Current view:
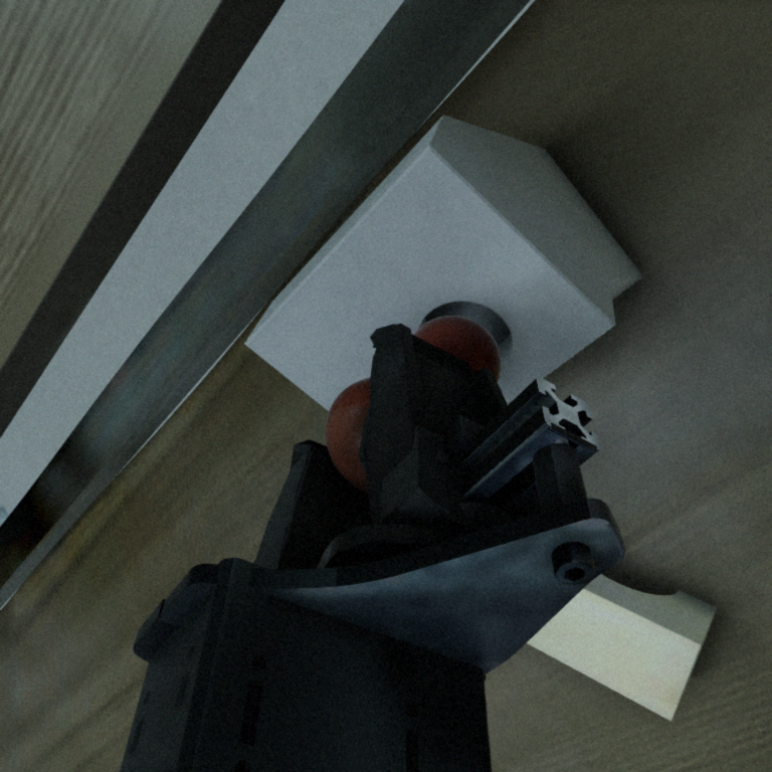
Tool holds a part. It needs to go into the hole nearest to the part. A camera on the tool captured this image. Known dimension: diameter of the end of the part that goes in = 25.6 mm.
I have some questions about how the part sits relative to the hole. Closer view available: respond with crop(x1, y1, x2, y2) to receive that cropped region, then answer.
crop(390, 230, 560, 400)
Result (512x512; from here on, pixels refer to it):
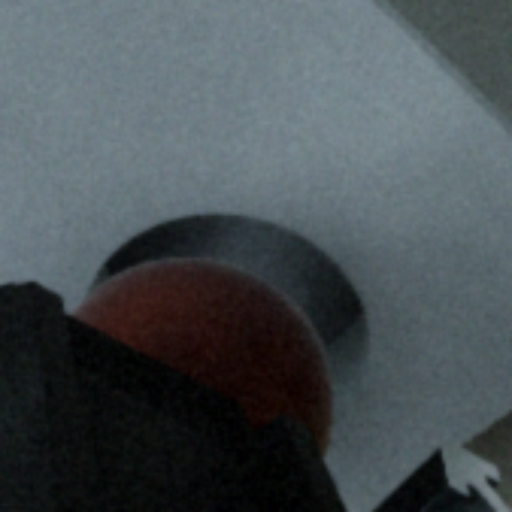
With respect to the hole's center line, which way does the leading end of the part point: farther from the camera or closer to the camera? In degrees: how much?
4 deg farther
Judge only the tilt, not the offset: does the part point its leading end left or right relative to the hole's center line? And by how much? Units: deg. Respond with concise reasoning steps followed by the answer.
Leading end at (216, 369)
10 mm back along its center line: (176, 414)
If it were straight, that would be at (205, 429)
The difference has a component of 30.9 px left
At about 11.61 px/mm, that's 30.9 / 11.61 = 2.7 mm
Its rear end leans asin(2.7 / 10) = 16° that way, so its leading end points right
Answer: 16 deg right
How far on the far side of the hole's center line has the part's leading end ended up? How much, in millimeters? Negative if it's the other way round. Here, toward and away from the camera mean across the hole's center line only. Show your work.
Leading end at (216, 369), hole at (222, 343)
Gap along the axis ≈ 4.3 mm
Pushed straight in, it lands at (221, 344)
Its miss has a component of 1.6 px farther from the camera
Scale that way ≈ 9.34 px/mm
Offset = 1.6 / 9.34 = 0.2 mm
Answer: 0.2
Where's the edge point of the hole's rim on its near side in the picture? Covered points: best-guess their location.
(247, 216)
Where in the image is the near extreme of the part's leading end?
(240, 258)
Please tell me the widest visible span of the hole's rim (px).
291
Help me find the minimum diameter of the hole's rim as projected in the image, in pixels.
247
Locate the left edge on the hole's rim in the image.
(80, 316)
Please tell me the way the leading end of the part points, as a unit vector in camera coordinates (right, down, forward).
[0.43, -0.43, 0.79]
